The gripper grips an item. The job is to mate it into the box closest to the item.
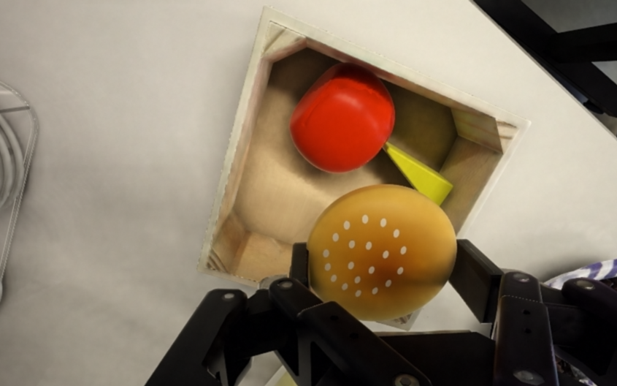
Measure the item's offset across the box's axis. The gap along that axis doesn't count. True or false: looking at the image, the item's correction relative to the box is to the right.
False

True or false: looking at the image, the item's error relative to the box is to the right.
True

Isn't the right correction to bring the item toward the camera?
Yes
